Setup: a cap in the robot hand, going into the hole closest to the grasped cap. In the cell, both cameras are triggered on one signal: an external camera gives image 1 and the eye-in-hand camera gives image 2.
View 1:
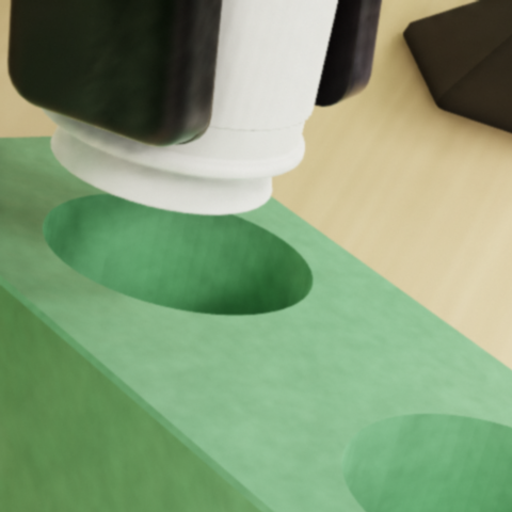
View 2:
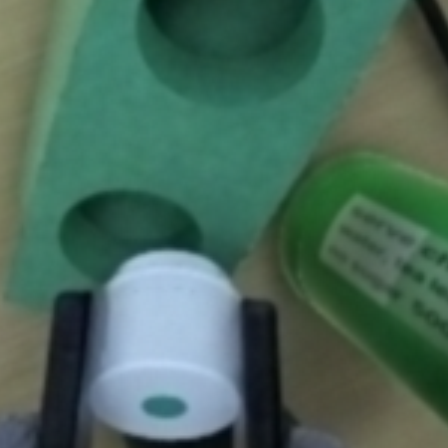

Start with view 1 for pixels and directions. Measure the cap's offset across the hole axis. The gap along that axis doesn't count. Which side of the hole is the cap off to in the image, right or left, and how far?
Left, 4.1 mm

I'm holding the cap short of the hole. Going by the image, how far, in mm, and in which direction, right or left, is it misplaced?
4.1 mm, left

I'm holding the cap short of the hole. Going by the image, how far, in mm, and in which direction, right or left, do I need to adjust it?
4.1 mm, right

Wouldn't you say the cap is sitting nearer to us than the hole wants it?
Yes

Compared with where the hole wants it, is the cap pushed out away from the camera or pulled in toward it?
Pulled in

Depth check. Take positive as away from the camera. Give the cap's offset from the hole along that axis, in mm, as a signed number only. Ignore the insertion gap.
-9.3
